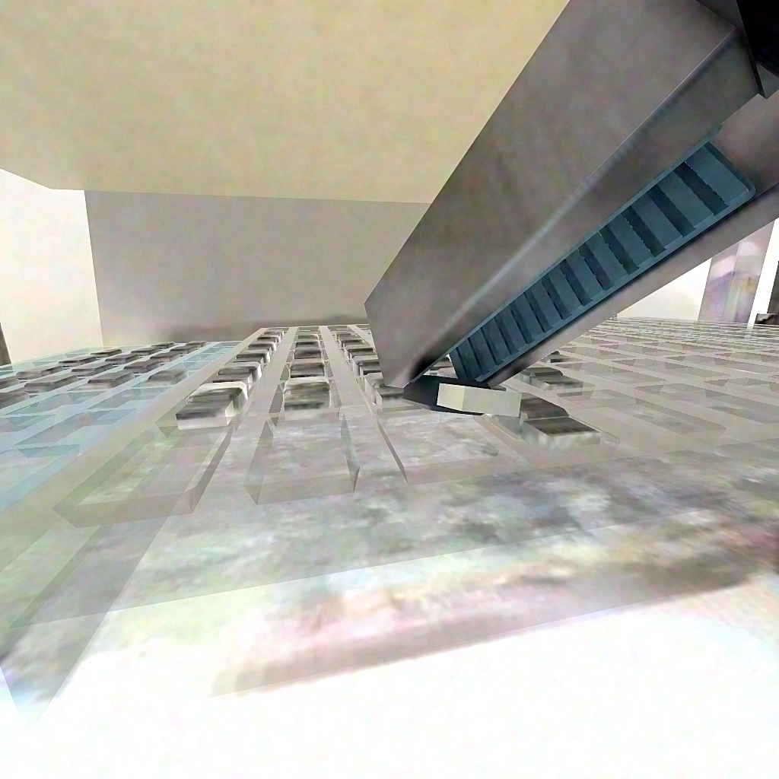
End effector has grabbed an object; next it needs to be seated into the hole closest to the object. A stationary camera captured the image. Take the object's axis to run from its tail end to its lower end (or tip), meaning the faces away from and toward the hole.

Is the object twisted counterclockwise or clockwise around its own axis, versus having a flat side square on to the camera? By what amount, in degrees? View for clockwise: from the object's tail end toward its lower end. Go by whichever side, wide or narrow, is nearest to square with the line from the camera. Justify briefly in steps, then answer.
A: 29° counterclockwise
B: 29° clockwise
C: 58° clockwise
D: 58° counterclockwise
Across its lower end, its midline runs from [421, 408] to [480, 414]
Square to the camera, that would run from [419, 407] to [485, 416]
So it's rolled about 29° counterclockwise
Final answer: A

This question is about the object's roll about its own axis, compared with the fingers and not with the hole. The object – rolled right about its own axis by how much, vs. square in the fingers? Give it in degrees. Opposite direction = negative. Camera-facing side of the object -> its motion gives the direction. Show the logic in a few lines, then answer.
Across its lower end, its midline runs from [421, 408] to [480, 414]
Square in the fingers, that would run from [427, 409] to [473, 413]
So it's rolled about 18° left
Final answer: -18

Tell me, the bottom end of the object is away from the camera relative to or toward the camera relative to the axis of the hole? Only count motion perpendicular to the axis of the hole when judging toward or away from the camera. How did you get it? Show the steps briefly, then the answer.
Lower end at [451, 411], hole at [426, 428]
Gap along the axis ≈ 4.9 mm
Pushed straight in, it lands at [451, 432]
Its miss has a component of 3.8 px toward the camera
Scale that way ≈ 1.62 px/mm
Offset = 3.8 / 1.62 = 2.3 mm
Final answer: Toward

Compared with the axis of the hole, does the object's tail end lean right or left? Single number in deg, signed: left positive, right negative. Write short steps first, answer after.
Lower end at [451, 411]
10 mm back along its center line: [457, 366]
If it were straight, that would be at [452, 366]
The difference has a component of 5.4 px right
At about 4.74 px/mm, that's 5.4 / 4.74 = 1.1 mm
Its tail end leans asin(1.1 / 10) = 6° that way, so its lower end points left
Final answer: -6

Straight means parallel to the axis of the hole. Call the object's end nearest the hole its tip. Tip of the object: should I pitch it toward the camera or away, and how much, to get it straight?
Away, 14°

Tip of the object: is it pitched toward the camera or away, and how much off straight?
Toward, 14°

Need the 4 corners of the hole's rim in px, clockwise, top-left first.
[372, 409], [441, 403], [503, 455], [403, 466]

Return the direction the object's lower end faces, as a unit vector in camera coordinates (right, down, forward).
[-0.13, 0.99, 0.03]

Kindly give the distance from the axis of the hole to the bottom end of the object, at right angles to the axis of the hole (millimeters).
6.0 mm
